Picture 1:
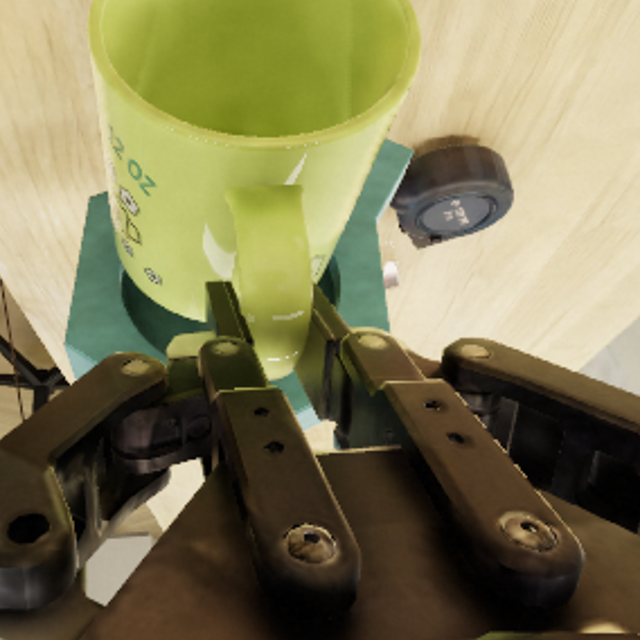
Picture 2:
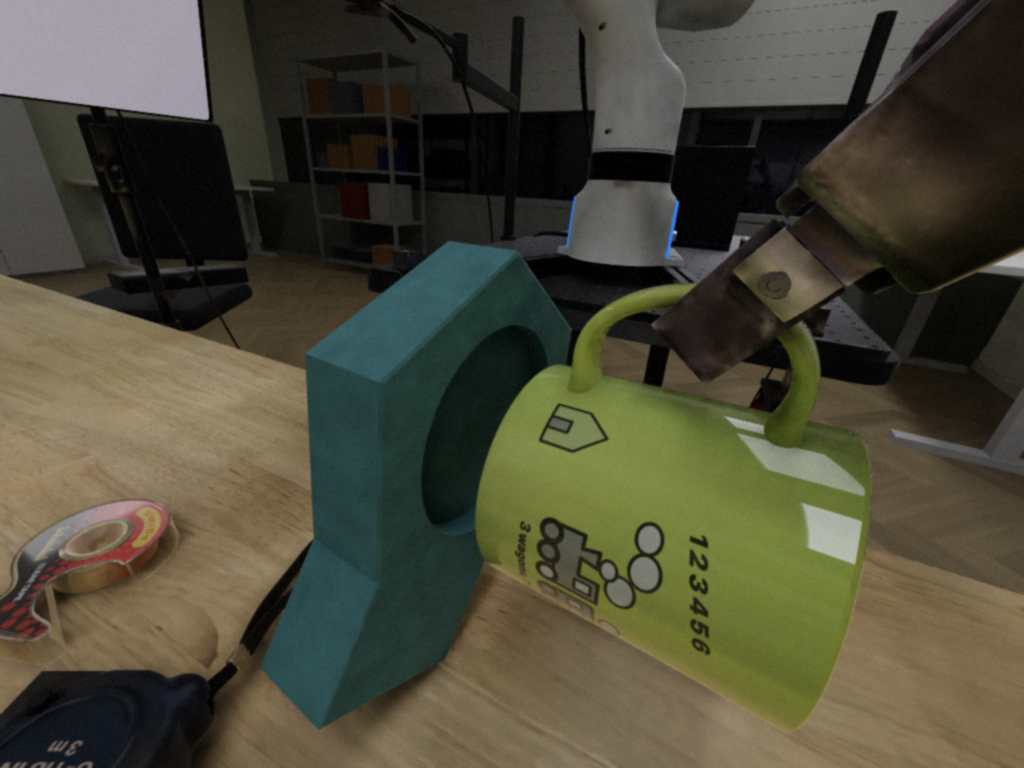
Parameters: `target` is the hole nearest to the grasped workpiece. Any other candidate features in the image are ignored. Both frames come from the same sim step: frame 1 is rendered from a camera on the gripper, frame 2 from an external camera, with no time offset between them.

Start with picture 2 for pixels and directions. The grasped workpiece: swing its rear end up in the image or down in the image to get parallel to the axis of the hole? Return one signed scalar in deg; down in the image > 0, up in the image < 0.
1
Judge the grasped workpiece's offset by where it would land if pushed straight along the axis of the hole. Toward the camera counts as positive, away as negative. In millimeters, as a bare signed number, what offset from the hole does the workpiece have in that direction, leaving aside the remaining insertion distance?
-8.8
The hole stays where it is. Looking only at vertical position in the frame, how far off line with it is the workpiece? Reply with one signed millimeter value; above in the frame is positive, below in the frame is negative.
-6.4 mm
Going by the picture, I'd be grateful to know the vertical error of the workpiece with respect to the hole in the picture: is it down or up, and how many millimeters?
Down, 6.4 mm
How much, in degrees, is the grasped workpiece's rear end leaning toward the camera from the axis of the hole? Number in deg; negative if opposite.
2
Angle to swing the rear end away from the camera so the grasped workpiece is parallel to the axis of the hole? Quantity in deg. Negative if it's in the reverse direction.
2
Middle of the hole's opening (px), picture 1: (229, 273)
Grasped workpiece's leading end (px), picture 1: (222, 226)
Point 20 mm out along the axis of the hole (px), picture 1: (233, 245)
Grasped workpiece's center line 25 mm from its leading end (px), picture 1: (228, 187)
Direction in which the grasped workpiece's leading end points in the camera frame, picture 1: [-0.01, 0.49, 0.87]
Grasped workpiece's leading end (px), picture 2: (536, 464)
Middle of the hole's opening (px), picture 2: (497, 431)
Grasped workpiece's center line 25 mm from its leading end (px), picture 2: (593, 486)
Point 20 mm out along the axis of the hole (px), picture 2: (539, 448)
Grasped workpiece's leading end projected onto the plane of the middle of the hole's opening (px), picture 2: (500, 449)
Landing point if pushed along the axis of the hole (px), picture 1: (219, 252)
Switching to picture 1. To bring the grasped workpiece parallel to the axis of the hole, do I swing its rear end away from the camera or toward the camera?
Away
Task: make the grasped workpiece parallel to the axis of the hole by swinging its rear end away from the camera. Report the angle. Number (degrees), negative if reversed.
2
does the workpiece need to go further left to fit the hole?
no
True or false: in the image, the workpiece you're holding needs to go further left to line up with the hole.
False
